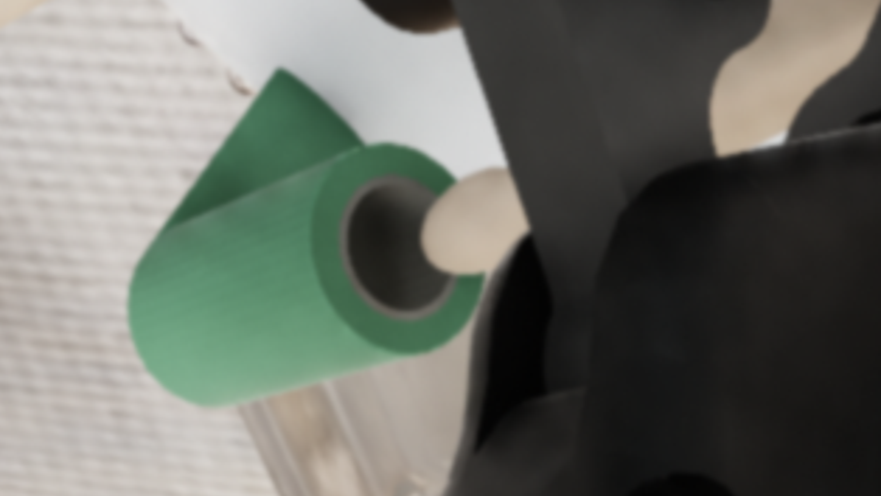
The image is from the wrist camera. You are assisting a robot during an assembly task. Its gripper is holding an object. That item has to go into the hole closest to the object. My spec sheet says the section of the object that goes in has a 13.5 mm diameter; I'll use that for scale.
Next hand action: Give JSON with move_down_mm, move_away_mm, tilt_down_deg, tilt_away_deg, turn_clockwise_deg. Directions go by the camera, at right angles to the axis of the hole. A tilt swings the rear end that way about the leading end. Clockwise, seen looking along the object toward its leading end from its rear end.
{"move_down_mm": -1.8, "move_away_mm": -1.9, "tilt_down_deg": 7, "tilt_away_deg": -13, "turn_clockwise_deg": 0}

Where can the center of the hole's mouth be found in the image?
x=401, y=246

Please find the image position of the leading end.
x=433, y=249

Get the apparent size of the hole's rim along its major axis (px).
130

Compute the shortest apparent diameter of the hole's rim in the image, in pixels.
103

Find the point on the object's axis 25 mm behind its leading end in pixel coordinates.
x=564, y=179

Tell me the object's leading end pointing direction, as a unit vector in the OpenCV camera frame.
[-0.75, 0.43, 0.50]

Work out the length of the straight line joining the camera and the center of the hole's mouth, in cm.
25.1 cm

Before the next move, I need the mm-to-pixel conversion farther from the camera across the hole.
5.7

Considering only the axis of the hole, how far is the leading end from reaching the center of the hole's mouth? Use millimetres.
4.3 mm

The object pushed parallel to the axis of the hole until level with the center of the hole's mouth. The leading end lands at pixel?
x=415, y=255
